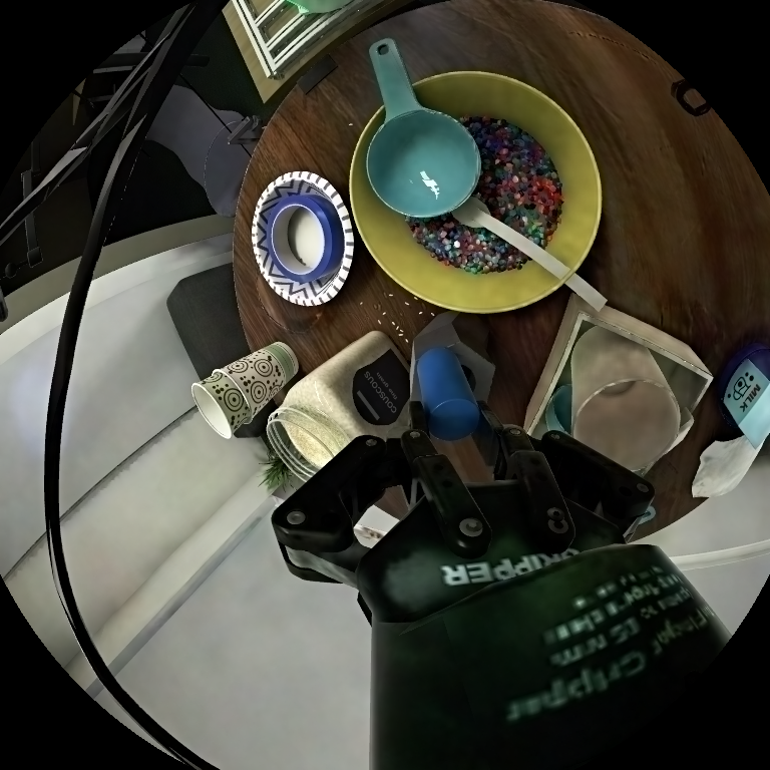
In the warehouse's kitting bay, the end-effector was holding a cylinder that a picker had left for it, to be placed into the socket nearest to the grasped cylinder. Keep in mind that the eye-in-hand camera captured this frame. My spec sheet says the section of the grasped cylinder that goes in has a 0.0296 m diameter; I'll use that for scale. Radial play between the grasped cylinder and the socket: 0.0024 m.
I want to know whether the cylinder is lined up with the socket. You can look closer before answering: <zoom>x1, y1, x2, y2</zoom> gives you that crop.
<zoom>360, 280, 530, 450</zoom>
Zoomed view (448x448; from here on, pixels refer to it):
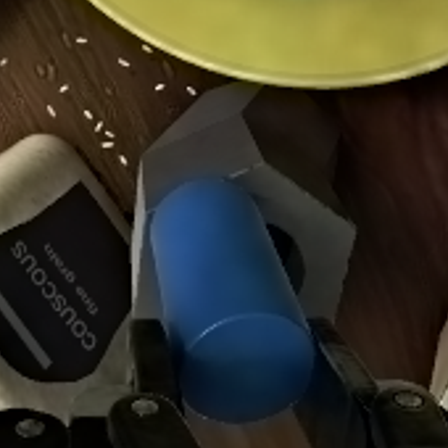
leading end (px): (205, 228)
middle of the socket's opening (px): (244, 276)
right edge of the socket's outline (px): (304, 261)
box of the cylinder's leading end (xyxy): [150, 177, 259, 274]
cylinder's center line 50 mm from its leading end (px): (240, 344)
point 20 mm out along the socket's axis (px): (255, 315)
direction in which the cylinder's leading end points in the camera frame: [0.00, -0.54, 0.84]
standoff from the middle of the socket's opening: 1.9 mm
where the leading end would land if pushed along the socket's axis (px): (204, 224)
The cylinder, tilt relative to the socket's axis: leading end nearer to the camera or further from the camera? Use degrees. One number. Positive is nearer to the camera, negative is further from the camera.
4.1
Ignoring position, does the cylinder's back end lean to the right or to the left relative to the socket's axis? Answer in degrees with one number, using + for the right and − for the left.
2.2
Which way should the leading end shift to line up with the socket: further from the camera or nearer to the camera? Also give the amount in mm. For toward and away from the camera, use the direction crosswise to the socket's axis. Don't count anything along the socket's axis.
further, 18.6 mm
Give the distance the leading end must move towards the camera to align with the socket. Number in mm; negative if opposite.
-18.6
